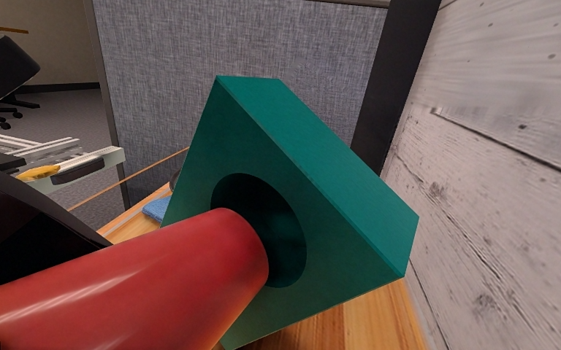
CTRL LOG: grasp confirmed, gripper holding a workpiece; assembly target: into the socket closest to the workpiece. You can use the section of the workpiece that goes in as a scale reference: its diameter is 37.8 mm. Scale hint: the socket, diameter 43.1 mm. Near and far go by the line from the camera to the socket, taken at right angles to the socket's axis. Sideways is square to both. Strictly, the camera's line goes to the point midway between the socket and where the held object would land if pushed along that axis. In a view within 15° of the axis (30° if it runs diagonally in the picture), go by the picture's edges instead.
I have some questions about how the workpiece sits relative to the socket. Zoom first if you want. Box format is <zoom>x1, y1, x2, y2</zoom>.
<zoom>10, 20, 340, 350</zoom>
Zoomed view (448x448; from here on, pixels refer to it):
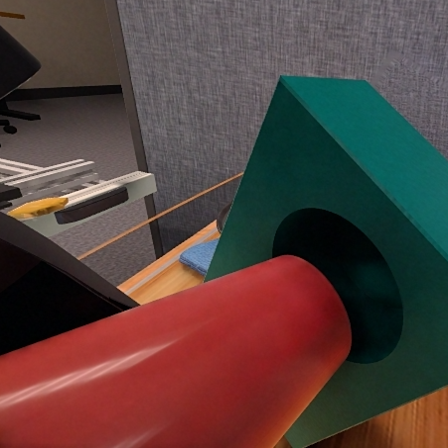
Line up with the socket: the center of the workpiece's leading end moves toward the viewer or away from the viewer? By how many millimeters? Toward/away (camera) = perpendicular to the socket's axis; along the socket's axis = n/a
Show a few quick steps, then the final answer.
Leading end at (306, 309), socket at (328, 288)
Gap along the axis ≈ 2.3 mm
Pushed straight in, it lands at (312, 305)
Its miss has a component of 23.1 px away from the viewer
Scale that way ≈ 2.24 px/mm
Offset = 23.1 / 2.24 = 10.3 mm
So: toward, 10.3 mm
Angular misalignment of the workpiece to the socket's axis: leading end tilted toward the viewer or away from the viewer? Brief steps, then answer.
If it were straight, the workpiece would be seen about 58° from end-on
It's seen about 60° from end-on
Its tail end leans 60 - 58 = 2° away from the viewer, so its leading end points toward the viewer
So: toward
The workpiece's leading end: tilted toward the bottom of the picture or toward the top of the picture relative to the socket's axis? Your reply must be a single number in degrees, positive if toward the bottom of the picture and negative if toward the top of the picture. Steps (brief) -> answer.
Leading end at (306, 309)
30 mm back along its center line: (193, 388)
If it were straight, that would be at (196, 391)
The difference has a component of 3.7 px toward the top of the picture
At about 5.13 px/mm, that's 3.7 / 5.13 = 0.7 mm
Its tail end leans asin(0.7 / 30) = 1° that way, so its leading end points toward the bottom of the picture
So: 1
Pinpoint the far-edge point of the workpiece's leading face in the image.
(283, 326)
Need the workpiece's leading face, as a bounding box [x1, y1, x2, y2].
[268, 253, 353, 364]
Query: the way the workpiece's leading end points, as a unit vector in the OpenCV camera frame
[0.60, -0.28, 0.75]
